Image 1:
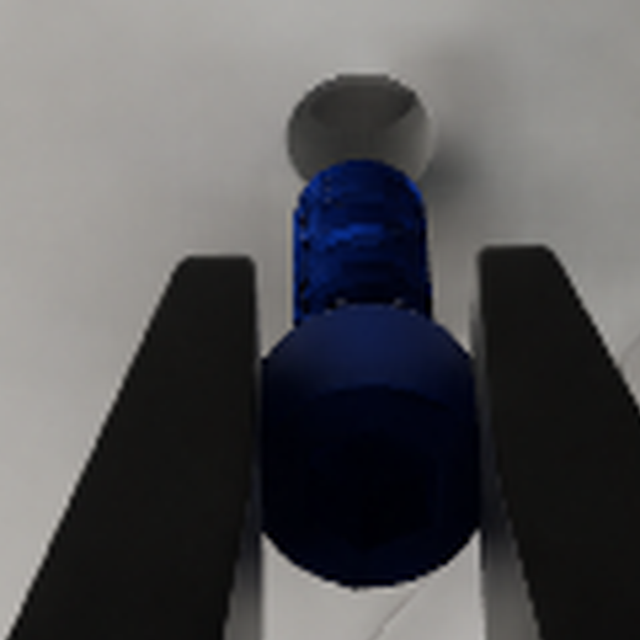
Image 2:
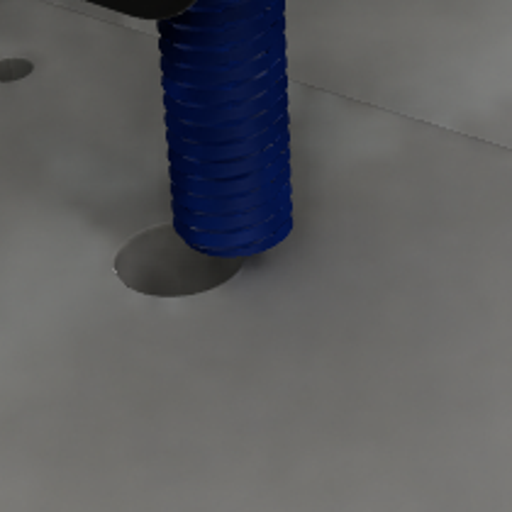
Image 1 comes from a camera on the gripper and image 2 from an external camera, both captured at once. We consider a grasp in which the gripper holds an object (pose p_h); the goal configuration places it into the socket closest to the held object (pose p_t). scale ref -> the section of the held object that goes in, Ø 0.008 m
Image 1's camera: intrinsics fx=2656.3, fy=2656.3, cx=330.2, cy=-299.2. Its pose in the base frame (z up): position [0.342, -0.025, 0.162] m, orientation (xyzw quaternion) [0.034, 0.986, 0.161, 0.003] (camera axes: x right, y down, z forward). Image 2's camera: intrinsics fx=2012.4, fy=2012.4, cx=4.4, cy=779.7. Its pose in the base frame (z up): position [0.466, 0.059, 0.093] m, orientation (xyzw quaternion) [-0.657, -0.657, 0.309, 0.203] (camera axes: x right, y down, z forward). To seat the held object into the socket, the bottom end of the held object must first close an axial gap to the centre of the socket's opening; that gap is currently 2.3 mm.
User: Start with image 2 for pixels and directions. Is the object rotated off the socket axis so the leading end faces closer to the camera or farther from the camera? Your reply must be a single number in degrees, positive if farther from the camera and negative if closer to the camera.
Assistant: -0.4

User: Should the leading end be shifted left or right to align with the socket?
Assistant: Left

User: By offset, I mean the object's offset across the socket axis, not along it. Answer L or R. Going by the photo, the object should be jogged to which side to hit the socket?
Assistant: L

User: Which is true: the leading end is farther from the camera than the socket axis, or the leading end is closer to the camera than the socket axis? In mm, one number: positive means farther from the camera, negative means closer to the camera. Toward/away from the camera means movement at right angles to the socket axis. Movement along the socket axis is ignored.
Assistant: -0.5
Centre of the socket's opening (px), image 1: (360, 139)
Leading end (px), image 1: (359, 212)
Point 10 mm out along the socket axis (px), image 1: (362, 220)
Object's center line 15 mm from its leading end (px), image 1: (365, 347)
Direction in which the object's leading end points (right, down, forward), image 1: [-0.01, -0.32, 0.95]
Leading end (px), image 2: (232, 226)
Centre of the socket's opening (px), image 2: (178, 257)
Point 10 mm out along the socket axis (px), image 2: (167, 125)
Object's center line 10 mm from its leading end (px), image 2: (224, 90)
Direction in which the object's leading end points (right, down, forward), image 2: [0.13, 0.68, 0.72]
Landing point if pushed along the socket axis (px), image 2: (234, 254)
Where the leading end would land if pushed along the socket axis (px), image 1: (358, 194)

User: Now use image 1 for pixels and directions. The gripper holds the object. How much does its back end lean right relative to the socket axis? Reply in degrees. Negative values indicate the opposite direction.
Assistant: 0.4

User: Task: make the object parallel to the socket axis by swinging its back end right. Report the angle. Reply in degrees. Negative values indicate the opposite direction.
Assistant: -0.4
